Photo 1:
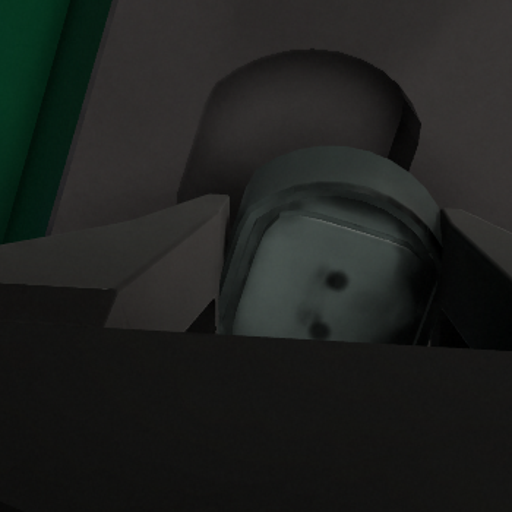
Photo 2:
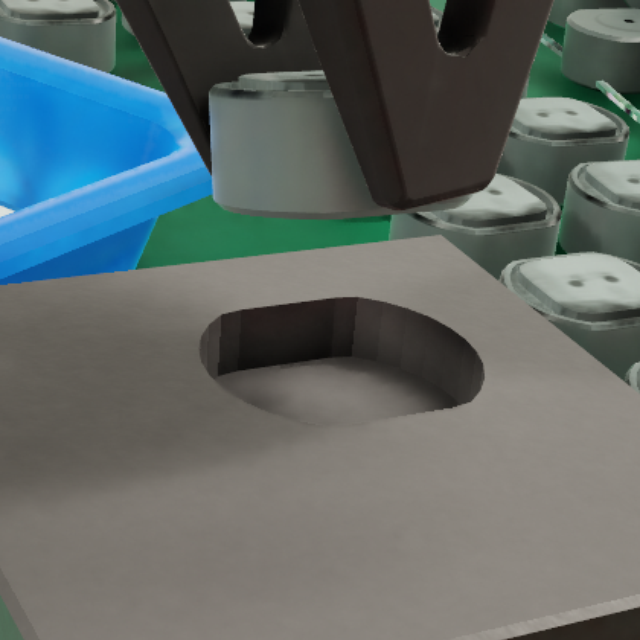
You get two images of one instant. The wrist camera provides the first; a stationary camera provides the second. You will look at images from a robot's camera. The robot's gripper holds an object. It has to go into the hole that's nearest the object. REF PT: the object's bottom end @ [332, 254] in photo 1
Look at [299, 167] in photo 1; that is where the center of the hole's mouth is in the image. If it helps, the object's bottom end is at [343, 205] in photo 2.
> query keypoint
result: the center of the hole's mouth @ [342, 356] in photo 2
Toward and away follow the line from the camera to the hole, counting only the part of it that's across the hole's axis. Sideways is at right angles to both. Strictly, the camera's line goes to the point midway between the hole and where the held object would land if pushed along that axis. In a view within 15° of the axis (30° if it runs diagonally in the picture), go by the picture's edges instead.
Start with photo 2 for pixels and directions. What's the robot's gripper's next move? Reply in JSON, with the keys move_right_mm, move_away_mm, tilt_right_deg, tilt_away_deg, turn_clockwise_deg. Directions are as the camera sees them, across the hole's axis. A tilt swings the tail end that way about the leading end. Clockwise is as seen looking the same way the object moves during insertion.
{"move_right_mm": 1.5, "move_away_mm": 1.3, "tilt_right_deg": 7, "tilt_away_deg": -15, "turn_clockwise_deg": 0}
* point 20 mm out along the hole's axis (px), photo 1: [336, 244]
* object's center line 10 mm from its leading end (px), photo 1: [329, 291]
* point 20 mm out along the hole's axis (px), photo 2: [359, 192]
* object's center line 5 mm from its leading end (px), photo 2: [342, 158]
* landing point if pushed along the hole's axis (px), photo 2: [328, 360]
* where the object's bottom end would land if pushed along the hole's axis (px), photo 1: [298, 182]
